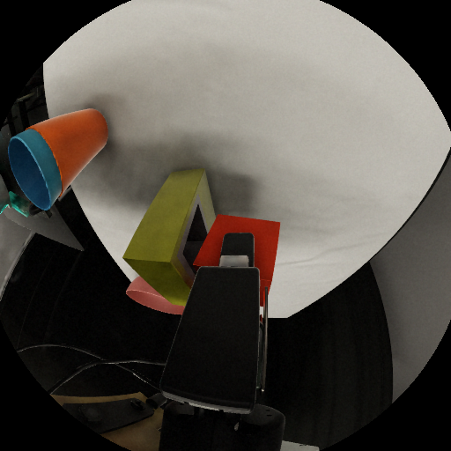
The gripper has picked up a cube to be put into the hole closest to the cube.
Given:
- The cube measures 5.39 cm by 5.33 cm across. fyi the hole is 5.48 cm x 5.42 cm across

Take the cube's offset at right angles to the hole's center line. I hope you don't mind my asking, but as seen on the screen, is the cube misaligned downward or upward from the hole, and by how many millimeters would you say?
Downward, 8.9 mm

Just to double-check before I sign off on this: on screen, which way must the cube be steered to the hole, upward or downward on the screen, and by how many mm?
Upward, 8.9 mm

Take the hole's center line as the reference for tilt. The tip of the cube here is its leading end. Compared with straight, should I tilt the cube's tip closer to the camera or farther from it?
Closer to the camera.

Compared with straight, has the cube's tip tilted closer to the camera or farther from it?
Farther from the camera.

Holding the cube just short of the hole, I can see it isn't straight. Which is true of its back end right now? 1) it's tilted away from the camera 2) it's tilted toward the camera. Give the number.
2

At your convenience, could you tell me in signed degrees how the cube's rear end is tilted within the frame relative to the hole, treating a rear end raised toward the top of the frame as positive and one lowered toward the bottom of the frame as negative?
-10°
